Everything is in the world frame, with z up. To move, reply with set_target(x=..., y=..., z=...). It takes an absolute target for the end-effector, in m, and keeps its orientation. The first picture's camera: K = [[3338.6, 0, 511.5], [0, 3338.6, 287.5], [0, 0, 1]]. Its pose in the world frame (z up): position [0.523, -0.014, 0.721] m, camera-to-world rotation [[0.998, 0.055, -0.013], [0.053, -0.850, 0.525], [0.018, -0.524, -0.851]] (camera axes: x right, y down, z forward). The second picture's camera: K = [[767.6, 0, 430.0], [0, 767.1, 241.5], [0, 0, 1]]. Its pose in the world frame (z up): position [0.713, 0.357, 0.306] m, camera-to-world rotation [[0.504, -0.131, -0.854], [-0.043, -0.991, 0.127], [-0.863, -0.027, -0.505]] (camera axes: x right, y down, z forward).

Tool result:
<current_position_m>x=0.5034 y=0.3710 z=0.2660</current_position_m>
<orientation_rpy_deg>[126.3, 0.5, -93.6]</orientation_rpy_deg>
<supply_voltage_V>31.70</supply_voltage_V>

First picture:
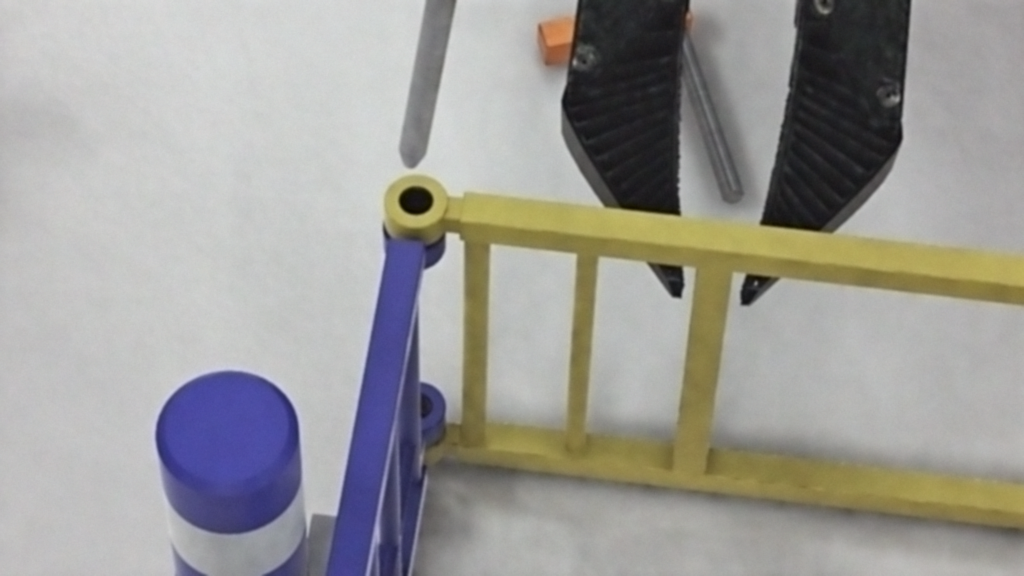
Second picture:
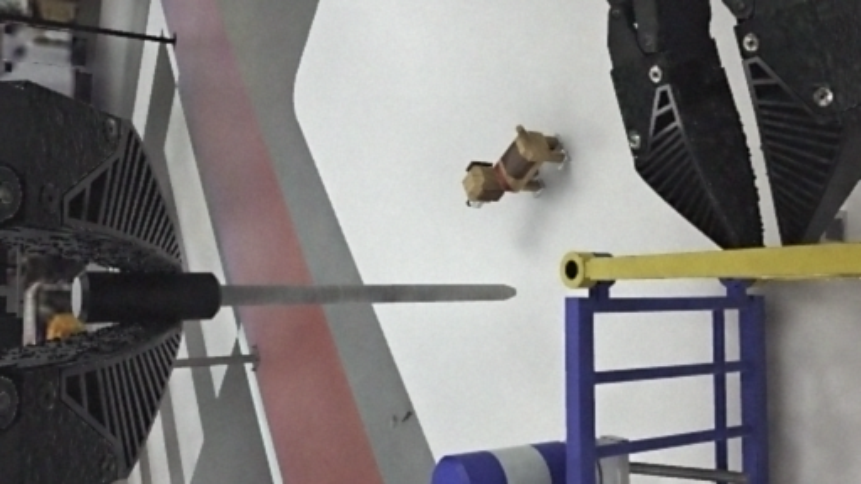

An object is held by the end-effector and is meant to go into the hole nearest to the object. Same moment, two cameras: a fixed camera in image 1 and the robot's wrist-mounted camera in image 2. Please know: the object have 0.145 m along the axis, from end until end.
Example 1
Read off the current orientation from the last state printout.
[126.3, 0.5, -93.6]
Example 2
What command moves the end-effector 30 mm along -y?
set_target(x=0.5034, y=0.3410, z=0.2660)
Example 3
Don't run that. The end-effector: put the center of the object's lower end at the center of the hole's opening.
set_target(x=0.5039, y=0.3792, z=0.2388)
